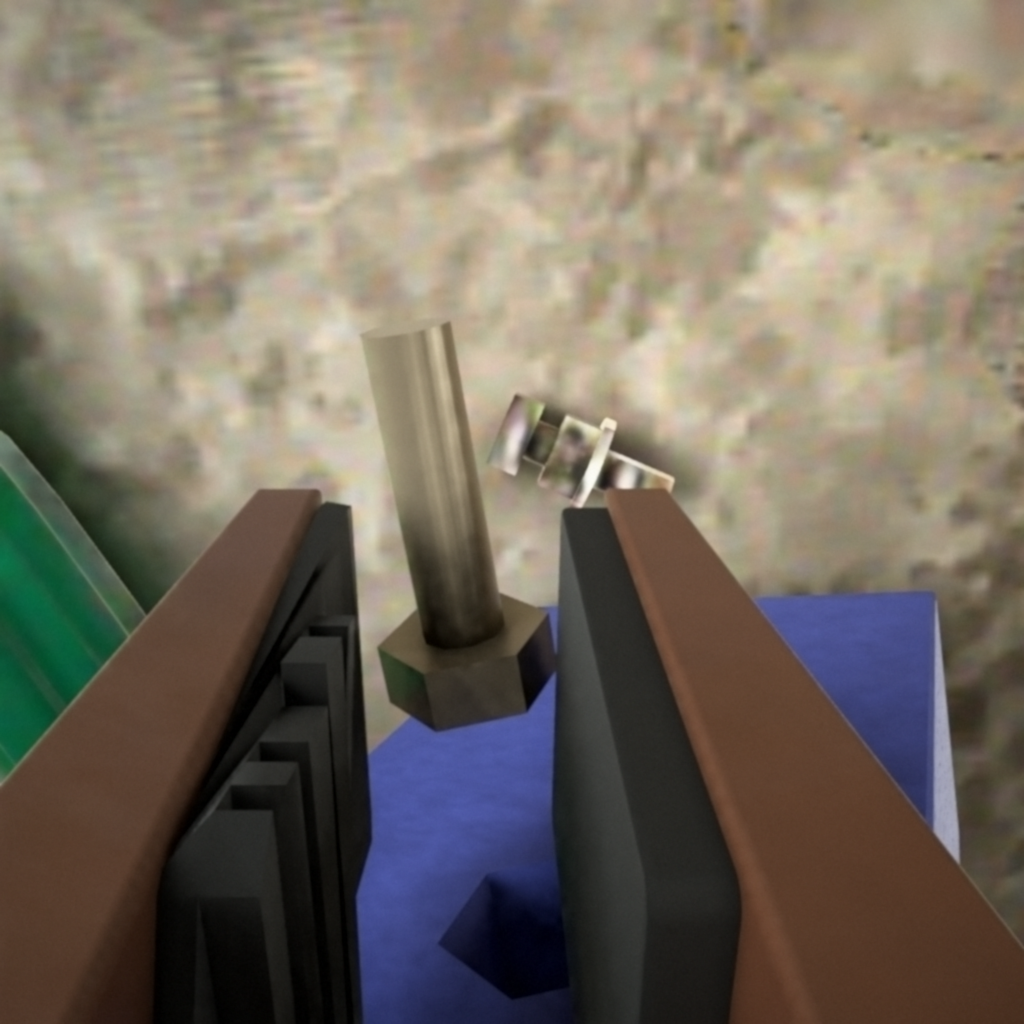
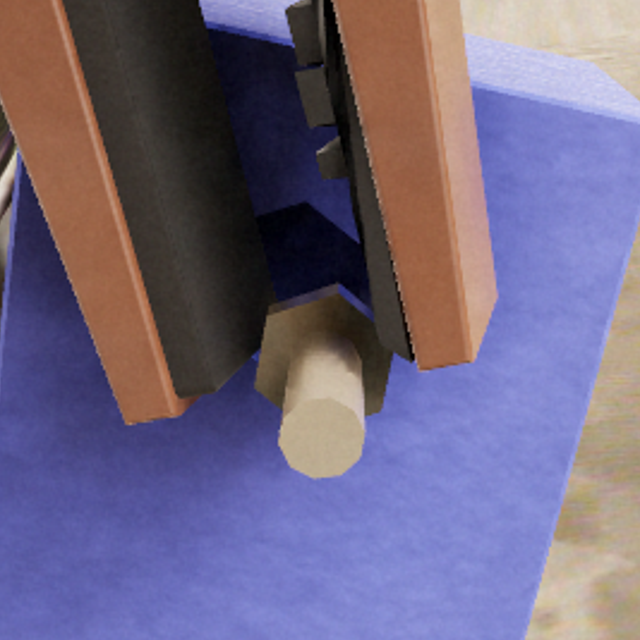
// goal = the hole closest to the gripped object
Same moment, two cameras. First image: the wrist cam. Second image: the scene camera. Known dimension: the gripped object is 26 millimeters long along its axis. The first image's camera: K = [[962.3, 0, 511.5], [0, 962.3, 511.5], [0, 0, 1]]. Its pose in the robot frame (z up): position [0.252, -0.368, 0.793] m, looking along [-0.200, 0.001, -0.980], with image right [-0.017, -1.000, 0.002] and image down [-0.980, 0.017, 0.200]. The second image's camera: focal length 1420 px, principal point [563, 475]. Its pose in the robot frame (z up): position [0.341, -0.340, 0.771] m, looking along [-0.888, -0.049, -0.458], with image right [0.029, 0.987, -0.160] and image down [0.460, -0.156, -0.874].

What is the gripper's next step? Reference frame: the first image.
Swing the gripped object's tail end 8° away from the viewer, pivoting on its leading end. Shift the gripped object 2.8 mm to the right. Then push it straight in.
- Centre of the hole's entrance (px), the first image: [558, 916]
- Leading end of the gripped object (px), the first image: [474, 684]
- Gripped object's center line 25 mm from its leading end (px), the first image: [407, 343]
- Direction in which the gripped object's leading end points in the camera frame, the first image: [0.16, 0.93, 0.33]
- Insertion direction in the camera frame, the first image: [0.18, 0.96, 0.20]
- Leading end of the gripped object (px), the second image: [325, 352]
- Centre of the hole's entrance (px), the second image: [290, 289]
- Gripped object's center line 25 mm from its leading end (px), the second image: [322, 434]
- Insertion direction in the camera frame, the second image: [-0.19, -0.43, 0.88]
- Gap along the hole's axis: 19.7 mm
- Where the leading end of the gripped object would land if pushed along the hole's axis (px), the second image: [317, 282]
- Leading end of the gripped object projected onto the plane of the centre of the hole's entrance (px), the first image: [522, 923]
